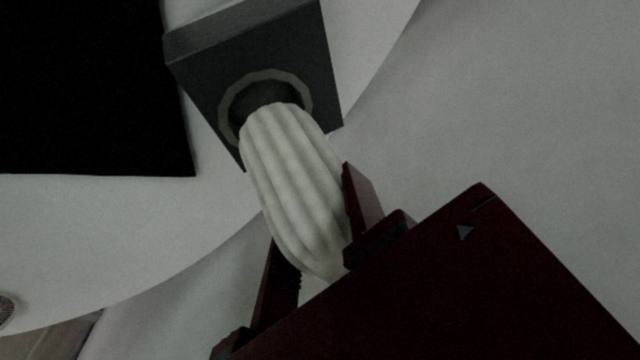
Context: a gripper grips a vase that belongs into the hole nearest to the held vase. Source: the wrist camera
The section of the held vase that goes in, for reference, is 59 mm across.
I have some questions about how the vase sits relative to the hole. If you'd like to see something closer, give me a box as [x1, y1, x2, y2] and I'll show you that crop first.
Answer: [140, 20, 440, 320]
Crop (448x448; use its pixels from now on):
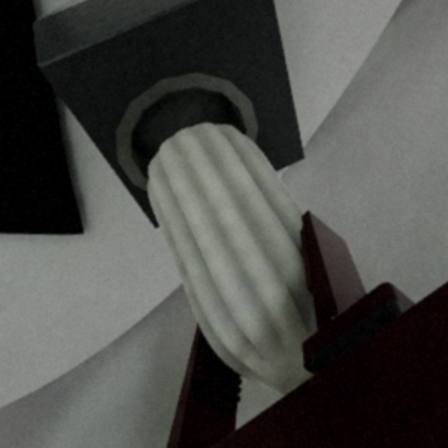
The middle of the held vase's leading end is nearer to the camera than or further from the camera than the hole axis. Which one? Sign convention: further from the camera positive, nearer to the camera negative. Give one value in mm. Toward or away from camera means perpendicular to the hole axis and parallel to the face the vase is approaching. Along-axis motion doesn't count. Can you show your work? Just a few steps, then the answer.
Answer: Leading end at (196, 158), hole at (191, 143)
Gap along the axis ≈ 6.9 mm
Pushed straight in, it lands at (192, 151)
Its miss has a component of 7.6 px further from the camera
Scale that way ≈ 1.63 px/mm
Offset = 7.6 / 1.63 = 4.7 mm
Final answer: +4.7
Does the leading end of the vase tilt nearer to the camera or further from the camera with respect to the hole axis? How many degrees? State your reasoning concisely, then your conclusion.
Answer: If it were straight, the vase would be seen about 39° from end-on
It's seen about 48° from end-on
Its rear end leans 48 - 39 = 9° further from the camera, so its leading end points nearer to the camera
Final answer: 9° nearer
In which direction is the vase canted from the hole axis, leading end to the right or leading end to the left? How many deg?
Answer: 2° left
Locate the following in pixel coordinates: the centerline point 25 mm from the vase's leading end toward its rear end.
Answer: (215, 194)
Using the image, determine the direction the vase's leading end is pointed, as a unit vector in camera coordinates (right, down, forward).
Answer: [-0.45, -0.76, 0.46]
